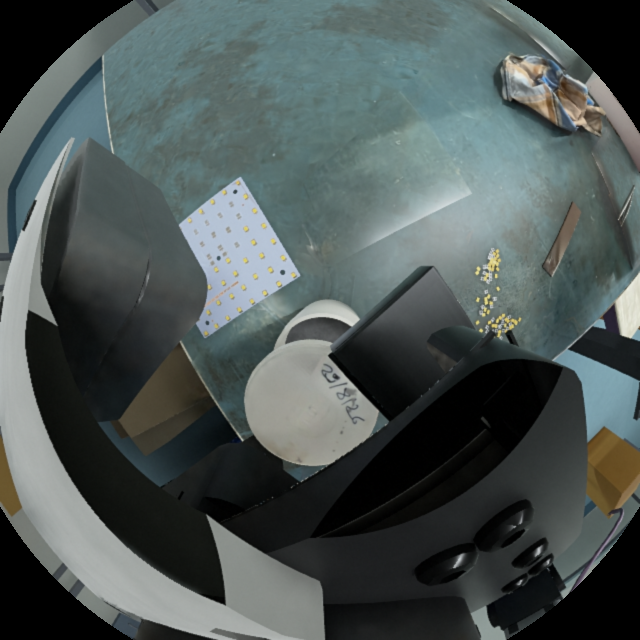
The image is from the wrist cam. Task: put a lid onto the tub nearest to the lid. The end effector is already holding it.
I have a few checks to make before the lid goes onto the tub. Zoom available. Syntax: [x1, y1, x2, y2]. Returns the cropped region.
[190, 270, 430, 510]
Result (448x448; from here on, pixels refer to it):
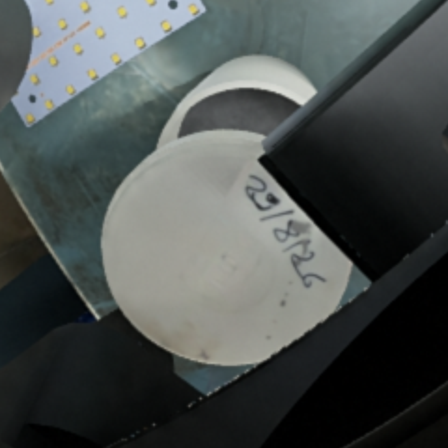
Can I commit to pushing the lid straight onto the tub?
Not yet. Swing the lid's tail end 3° farther from the camera, pivoting on its leading end. Move the lid 2 mm right and 16 mm closer to the camera. Then push it straight on.
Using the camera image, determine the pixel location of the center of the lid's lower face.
(227, 243)
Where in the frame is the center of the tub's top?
(247, 175)
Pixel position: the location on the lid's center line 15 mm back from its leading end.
(223, 269)
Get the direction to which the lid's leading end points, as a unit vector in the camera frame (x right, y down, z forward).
[0.03, -0.12, 0.99]
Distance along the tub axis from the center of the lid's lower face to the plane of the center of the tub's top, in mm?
12 mm
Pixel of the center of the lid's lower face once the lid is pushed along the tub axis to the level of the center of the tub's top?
(231, 224)
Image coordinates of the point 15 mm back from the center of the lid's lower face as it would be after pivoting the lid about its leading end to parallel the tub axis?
(221, 272)
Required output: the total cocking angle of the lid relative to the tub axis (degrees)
4°
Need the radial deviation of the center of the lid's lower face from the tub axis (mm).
16 mm
